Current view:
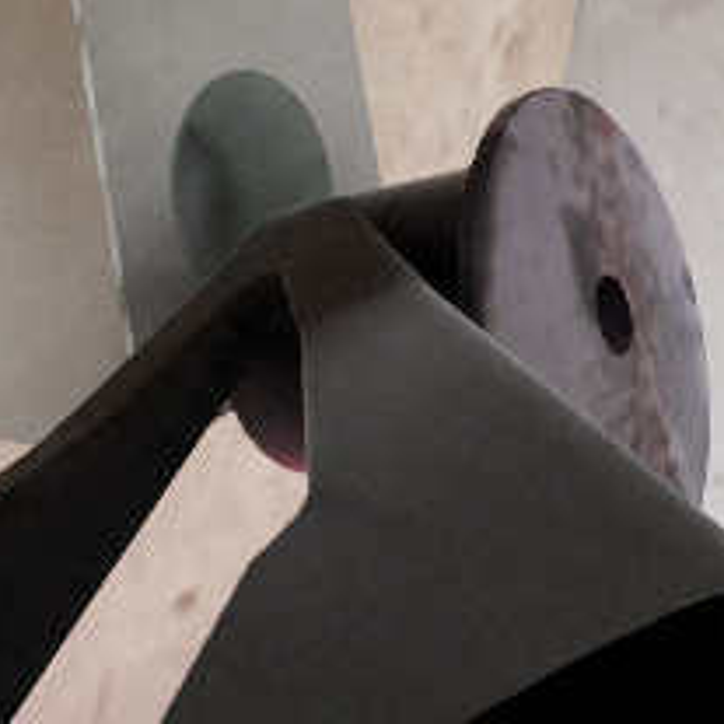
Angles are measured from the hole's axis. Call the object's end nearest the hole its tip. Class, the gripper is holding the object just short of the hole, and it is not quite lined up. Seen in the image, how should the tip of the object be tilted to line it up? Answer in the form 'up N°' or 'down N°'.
up 4°
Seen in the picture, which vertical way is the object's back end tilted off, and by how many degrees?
Up, 4°
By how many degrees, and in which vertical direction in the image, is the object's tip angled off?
4° down
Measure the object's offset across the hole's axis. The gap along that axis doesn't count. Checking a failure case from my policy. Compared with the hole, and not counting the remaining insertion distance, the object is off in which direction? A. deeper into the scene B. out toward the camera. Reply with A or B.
B
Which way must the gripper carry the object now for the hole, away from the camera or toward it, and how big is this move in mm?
Away from the camera, 2 mm.
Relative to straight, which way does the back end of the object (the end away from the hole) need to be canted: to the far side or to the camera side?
Far side
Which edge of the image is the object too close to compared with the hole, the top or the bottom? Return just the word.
bottom
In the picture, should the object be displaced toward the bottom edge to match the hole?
No
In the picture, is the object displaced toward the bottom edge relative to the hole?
Yes
